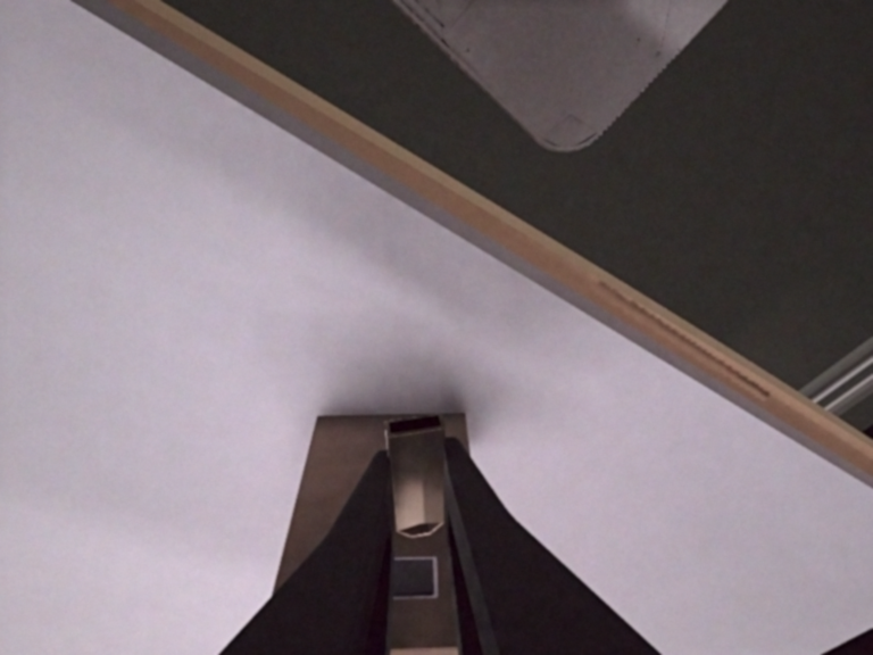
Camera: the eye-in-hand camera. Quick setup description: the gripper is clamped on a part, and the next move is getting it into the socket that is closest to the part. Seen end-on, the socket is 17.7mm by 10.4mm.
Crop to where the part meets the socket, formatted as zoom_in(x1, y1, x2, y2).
zoom_in(280, 345, 590, 655)
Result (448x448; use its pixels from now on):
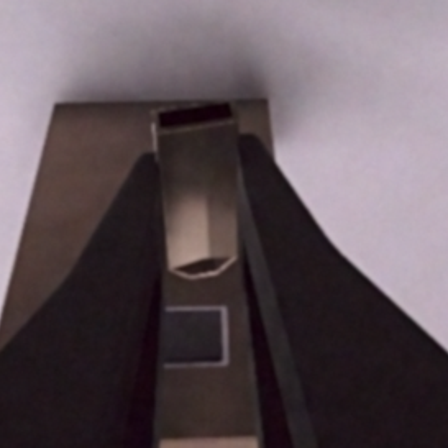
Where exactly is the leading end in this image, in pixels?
(202, 265)
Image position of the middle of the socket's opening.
(174, 336)
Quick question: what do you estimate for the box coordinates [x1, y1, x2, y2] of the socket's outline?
[123, 308, 223, 365]
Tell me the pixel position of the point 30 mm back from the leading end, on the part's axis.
(196, 149)
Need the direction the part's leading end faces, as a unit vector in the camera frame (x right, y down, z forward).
[0.01, 0.80, 0.60]
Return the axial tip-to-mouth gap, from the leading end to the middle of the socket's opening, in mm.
20 mm
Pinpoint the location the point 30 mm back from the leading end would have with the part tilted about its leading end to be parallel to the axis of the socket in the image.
(198, 136)
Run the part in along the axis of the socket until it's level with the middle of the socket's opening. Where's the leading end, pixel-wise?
(203, 333)
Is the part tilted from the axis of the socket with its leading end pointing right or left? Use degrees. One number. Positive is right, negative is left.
1
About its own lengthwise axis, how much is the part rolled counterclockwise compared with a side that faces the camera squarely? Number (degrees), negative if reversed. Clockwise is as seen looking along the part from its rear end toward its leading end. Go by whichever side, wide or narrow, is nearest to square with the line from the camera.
7
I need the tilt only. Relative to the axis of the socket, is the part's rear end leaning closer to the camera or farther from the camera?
closer
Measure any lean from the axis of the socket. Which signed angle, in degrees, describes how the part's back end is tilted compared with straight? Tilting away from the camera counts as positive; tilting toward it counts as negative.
-5°
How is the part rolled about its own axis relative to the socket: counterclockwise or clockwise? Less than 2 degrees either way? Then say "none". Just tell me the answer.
counterclockwise
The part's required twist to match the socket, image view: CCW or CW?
CW
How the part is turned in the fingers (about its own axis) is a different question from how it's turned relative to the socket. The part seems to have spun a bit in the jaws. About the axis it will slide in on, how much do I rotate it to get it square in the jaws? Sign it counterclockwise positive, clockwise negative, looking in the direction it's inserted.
-8°
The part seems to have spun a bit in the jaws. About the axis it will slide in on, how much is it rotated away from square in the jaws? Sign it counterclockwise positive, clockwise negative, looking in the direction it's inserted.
8°
